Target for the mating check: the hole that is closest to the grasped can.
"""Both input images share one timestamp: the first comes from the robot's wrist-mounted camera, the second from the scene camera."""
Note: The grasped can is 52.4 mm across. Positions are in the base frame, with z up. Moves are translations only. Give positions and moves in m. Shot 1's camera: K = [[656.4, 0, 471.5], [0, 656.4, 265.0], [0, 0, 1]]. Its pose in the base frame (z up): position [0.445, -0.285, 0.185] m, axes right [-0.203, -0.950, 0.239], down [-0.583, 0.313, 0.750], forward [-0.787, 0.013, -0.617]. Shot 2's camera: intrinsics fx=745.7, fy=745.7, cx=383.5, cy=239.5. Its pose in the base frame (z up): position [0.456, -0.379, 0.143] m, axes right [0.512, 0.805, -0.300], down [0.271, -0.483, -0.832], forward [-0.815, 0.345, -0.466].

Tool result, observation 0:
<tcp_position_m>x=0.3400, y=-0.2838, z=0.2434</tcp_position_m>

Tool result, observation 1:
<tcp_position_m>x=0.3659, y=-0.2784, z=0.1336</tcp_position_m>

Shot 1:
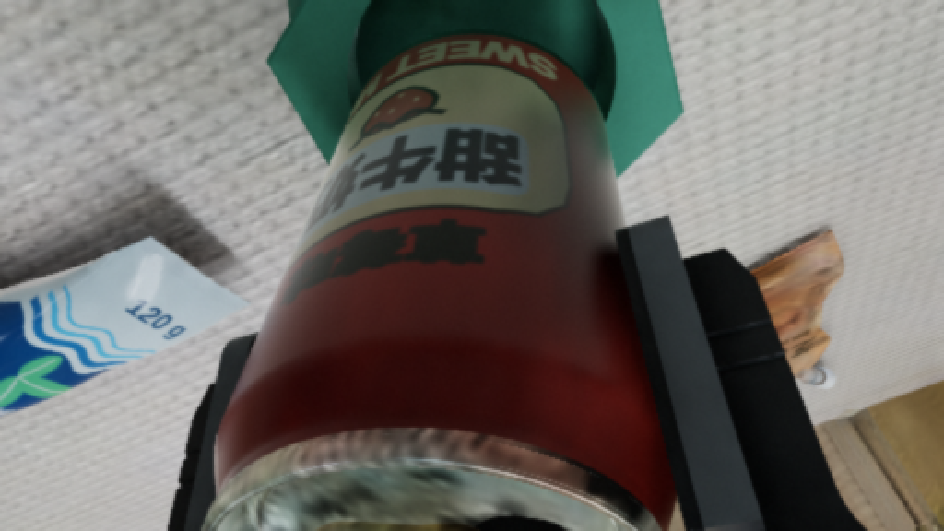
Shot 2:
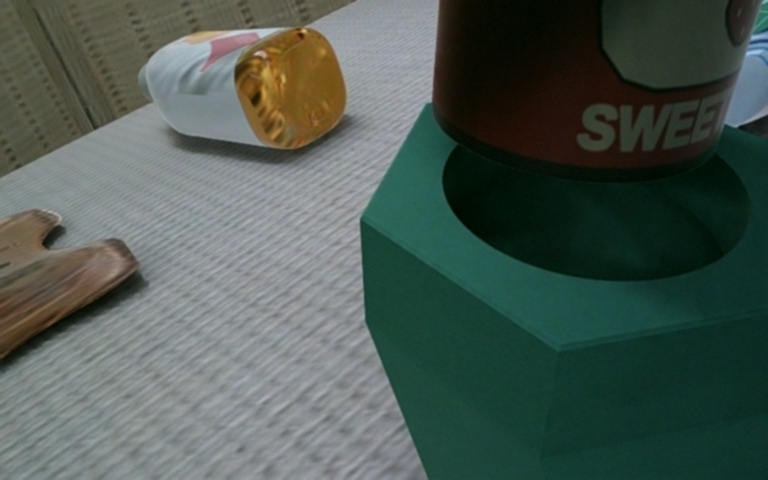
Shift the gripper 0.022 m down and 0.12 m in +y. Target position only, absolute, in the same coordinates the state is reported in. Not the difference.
x=0.3659, y=-0.1584, z=0.1116

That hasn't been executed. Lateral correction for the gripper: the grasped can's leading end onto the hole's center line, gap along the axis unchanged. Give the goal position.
x=0.3762, y=-0.2826, z=0.1311

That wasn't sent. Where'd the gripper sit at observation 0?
x=0.3400, y=-0.2838, z=0.2434
